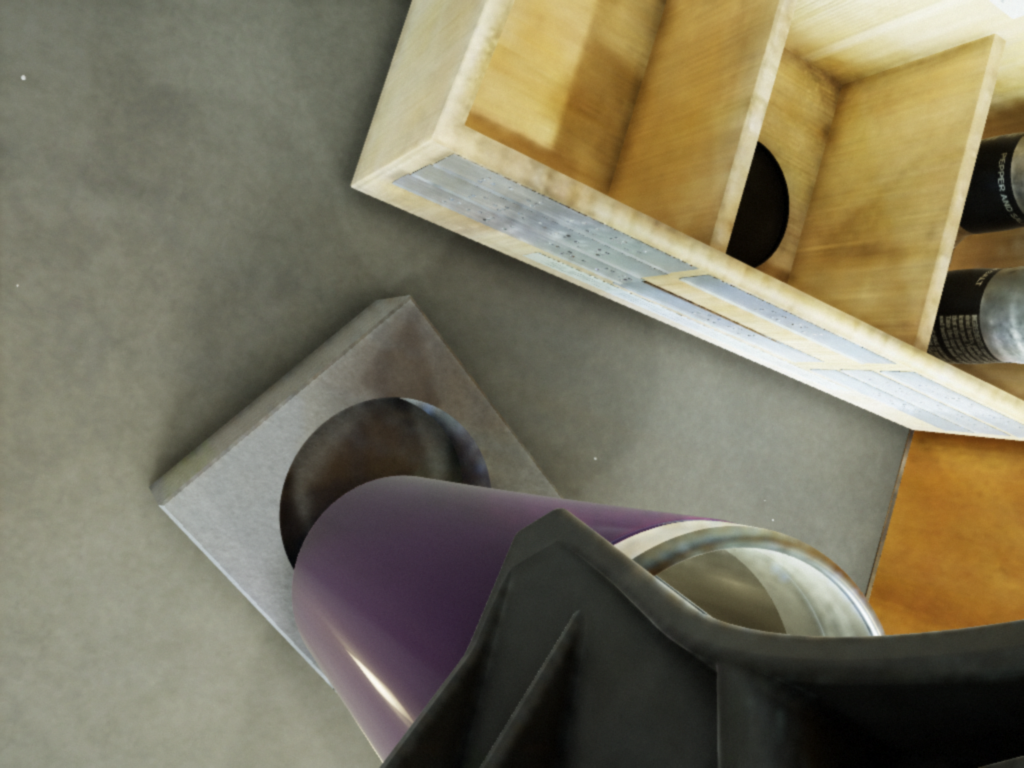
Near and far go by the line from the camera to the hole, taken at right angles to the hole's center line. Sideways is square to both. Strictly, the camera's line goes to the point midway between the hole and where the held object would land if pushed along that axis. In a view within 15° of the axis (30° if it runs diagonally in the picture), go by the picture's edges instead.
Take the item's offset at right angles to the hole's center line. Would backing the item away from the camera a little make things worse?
Yes

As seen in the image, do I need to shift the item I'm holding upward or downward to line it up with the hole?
upward

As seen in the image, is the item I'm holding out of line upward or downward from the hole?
downward

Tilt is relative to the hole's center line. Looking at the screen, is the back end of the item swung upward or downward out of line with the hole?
upward

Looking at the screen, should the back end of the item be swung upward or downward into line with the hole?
downward

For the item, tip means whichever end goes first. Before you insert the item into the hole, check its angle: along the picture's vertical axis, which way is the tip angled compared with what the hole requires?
Down
